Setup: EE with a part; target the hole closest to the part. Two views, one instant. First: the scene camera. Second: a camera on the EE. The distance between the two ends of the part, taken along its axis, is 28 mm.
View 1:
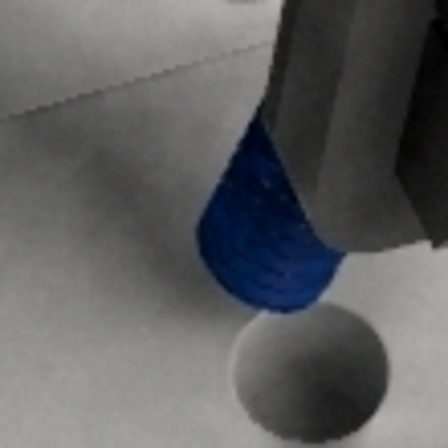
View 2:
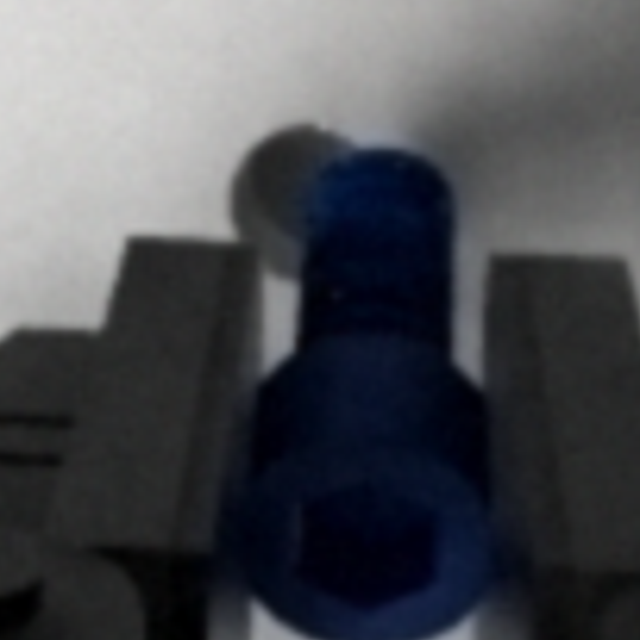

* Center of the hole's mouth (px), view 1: (309, 368)
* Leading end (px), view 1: (260, 259)
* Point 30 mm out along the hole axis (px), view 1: (341, 46)
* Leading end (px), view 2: (380, 203)
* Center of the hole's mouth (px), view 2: (308, 204)
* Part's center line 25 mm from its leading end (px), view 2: (367, 503)
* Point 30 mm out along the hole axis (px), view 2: (252, 346)
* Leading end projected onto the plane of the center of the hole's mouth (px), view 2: (387, 182)
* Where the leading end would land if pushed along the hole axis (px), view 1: (257, 311)

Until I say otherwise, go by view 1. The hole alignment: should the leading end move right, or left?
Right

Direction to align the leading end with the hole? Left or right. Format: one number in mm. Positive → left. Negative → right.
-3.3

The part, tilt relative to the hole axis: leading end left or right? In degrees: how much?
Left, 18 degrees

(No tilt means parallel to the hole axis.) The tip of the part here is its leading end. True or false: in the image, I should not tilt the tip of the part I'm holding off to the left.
True

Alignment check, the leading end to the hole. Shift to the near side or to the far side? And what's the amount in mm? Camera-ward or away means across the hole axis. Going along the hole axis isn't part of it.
Near side, 3.4 mm

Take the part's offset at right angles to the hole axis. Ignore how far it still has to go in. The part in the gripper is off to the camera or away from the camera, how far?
Away from the camera, 3.4 mm.

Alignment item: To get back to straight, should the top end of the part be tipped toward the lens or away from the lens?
The top end should be tipped 12° toward the lens.

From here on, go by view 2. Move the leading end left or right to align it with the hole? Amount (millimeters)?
Left, 4.5 mm

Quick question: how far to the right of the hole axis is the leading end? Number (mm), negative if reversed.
4.5
